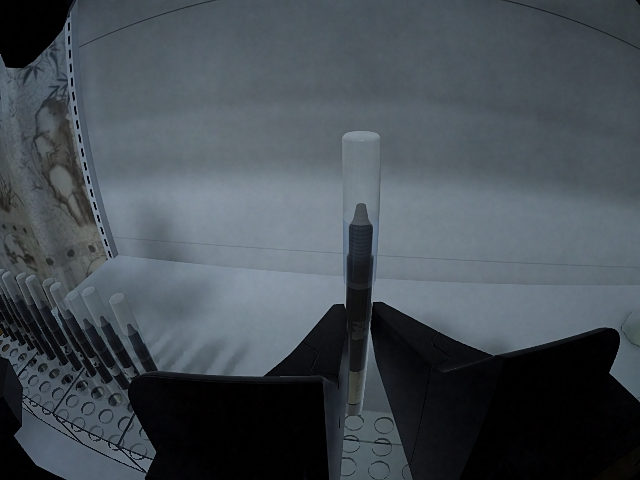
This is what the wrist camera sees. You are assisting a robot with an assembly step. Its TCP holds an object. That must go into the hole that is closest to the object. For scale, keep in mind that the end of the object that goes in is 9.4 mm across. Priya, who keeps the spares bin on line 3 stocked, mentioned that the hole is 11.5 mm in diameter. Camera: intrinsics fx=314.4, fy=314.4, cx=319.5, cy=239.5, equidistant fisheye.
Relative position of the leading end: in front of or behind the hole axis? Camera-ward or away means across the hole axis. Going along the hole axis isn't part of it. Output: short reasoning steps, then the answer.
Leading end at [352, 409], hole at [349, 443]
Gap along the axis ≈ 34.2 mm
Pushed straight in, it lands at [350, 437]
Its miss has a component of 5.9 px away from the viewer
Scale that way ≈ 1.45 px/mm
Offset = 5.9 / 1.45 = 4.1 mm
So: Behind
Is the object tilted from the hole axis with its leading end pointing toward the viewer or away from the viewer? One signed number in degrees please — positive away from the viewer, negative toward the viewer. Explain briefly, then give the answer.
If it were straight, the object would be seen about 31° from end-on
It's seen about 28° from end-on
Its top leans 31 - 28 = 3° toward the viewer, so its leading end points away from the viewer
So: 3
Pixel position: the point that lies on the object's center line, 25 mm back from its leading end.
[354, 384]
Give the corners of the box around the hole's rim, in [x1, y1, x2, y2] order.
[340, 434, 359, 451]
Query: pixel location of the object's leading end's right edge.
[362, 409]
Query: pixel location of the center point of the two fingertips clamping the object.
[354, 317]
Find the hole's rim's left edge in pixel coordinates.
[339, 442]
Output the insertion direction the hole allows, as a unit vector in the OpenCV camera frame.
[0.04, 0.88, 0.47]
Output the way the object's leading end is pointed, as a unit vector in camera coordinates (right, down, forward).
[0.05, 0.85, 0.52]
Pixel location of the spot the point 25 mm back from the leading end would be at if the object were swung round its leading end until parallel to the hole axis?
[354, 381]
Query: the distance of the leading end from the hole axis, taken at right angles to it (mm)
4.1
